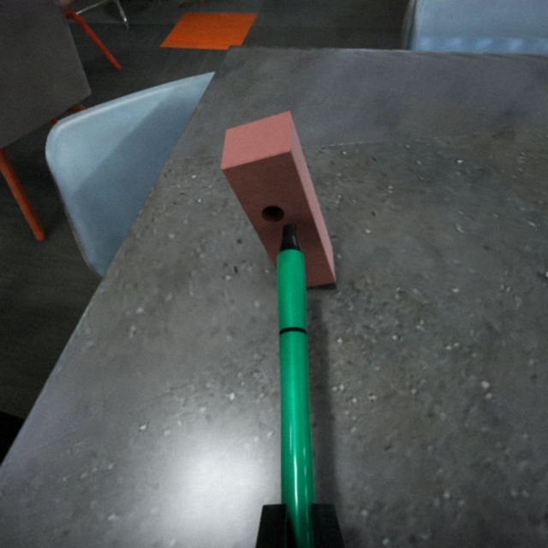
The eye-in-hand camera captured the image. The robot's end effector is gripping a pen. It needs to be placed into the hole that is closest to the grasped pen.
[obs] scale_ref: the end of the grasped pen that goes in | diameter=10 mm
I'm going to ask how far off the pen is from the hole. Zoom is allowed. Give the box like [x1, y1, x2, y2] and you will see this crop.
[220, 170, 340, 290]
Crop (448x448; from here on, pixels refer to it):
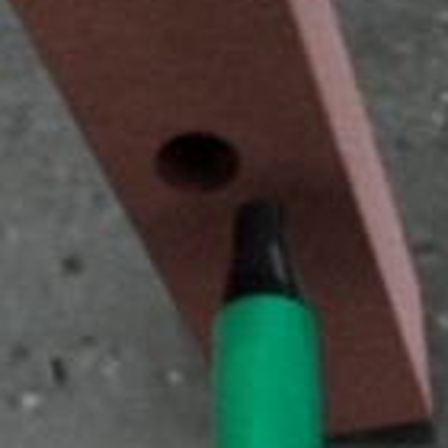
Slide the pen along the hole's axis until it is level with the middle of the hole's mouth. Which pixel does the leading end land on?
[259, 180]
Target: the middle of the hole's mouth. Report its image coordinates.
[197, 163]
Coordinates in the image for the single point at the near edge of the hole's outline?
[196, 132]
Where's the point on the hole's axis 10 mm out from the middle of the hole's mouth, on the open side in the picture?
[196, 224]
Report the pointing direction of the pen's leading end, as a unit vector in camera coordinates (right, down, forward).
[0.00, -0.83, 0.56]
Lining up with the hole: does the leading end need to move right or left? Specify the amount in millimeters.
left, 7.7 mm
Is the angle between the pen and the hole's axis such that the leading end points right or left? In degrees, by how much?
left, 1°
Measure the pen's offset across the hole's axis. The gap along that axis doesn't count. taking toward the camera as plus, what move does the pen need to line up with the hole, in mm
+2.9 mm
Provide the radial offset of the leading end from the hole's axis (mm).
8.2 mm
